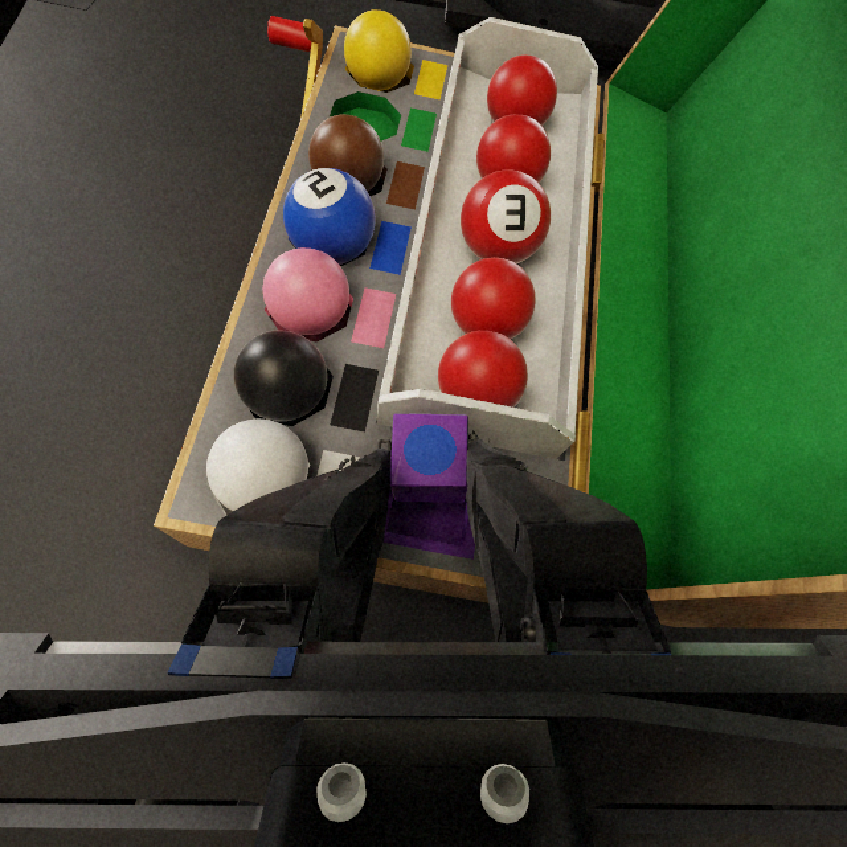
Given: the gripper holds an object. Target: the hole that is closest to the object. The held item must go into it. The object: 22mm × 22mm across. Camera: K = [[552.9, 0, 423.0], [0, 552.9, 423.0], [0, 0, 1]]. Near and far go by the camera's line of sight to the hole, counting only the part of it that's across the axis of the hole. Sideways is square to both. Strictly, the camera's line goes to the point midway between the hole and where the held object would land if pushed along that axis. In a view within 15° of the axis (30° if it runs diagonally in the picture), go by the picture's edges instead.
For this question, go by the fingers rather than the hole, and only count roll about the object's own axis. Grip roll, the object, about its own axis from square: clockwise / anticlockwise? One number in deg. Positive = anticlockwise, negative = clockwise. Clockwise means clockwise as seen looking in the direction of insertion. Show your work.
Across its lower end, its midline runs from (396, 467) to (464, 469)
Square in the fingers, that would run from (396, 468) to (464, 468)
So it's rolled about 2° clockwise
=> -2

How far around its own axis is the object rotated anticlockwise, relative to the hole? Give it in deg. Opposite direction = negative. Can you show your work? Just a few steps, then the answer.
Across its lower end, its midline runs from (396, 467) to (464, 469)
Matched to the hole, that would run from (397, 462) to (464, 474)
So it's rolled about 9° anticlockwise
=> 9

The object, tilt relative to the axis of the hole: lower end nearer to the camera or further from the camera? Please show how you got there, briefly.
Lower end at (430, 468)
20 mm back along its center line: (429, 451)
If it were straight, that would be at (438, 447)
The difference has a component of 6.7 px nearer to the camera
At about 3.23 px/mm, that's 6.7 / 3.23 = 2.1 mm
Its tail end leans asin(2.1 / 20) = 6° that way, so its lower end points further from the camera
=> further

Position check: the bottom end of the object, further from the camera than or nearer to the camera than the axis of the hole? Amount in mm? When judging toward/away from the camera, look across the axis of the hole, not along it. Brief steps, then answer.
Lower end at (430, 468), hole at (431, 501)
Gap along the axis ≈ 4.8 mm
Pushed straight in, it lands at (428, 473)
Its miss has a component of 24.4 px further from the camera
Scale that way ≈ 2.93 px/mm
Offset = 24.4 / 2.93 = 8.3 mm
=> further, 8.3 mm

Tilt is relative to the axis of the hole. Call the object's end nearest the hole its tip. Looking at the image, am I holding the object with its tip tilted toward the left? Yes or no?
No

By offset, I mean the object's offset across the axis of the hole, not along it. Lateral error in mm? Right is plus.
-4.6 mm

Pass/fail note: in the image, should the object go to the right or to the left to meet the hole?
To the right

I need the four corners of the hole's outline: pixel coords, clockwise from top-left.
(400, 457), (475, 473), (463, 547), (385, 530)

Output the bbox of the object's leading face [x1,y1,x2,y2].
[394, 435, 464, 503]

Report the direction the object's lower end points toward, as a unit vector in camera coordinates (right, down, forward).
[0.02, 0.33, 0.94]
